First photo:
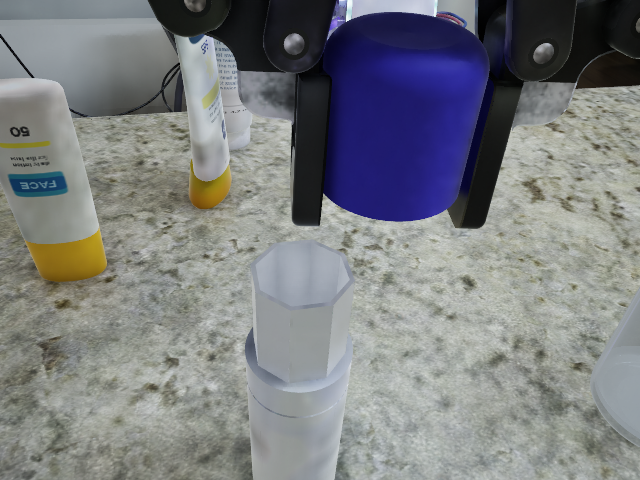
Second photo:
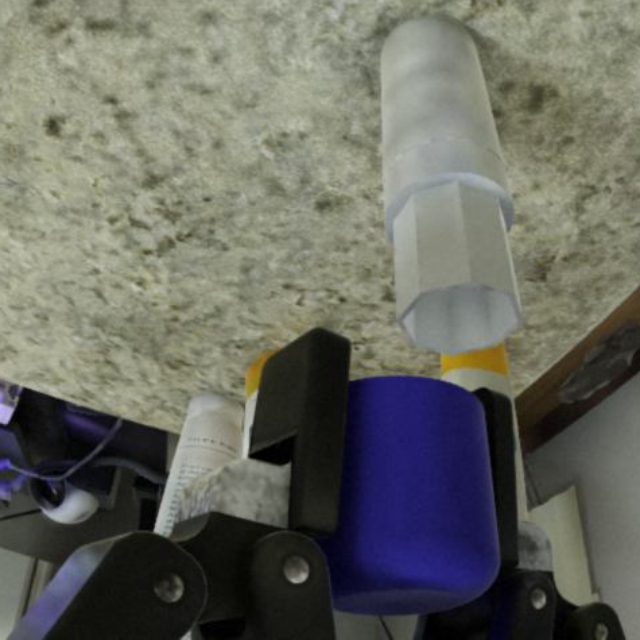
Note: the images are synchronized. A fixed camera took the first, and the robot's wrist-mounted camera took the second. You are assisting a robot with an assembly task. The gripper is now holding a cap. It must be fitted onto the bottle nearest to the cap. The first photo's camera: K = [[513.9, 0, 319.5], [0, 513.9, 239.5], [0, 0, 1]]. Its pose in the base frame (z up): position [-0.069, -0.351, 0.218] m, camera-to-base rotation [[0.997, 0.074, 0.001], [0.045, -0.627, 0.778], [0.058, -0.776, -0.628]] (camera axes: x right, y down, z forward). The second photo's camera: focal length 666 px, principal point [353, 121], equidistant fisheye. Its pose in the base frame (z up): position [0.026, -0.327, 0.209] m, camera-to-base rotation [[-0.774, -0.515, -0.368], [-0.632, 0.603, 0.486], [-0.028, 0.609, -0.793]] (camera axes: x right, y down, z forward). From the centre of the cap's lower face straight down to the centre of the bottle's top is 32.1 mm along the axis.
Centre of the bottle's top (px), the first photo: [301, 271]
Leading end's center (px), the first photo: [386, 176]
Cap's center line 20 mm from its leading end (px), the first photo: [398, 102]
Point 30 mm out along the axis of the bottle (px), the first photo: [306, 183]
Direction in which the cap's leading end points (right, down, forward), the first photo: [-0.05, 0.76, 0.65]
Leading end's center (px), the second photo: [390, 423]
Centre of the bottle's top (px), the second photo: [461, 322]
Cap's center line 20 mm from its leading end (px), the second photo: [394, 518]
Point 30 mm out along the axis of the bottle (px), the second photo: [471, 436]
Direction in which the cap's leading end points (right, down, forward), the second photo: [0.00, -0.60, 0.80]
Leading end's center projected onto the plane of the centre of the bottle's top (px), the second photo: [389, 294]
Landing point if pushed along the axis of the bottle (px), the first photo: [371, 270]
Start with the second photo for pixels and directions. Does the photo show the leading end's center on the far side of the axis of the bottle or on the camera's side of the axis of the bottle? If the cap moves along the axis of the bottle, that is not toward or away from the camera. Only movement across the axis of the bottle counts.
Camera's side
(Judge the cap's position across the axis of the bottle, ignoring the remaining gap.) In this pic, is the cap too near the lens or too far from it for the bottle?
Too near
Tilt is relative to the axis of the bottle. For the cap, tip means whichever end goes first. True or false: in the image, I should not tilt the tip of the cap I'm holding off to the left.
True
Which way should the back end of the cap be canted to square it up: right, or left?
It should be canted left.
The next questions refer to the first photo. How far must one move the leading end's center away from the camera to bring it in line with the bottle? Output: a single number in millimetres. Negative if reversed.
-3.7
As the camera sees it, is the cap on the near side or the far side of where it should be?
the far side
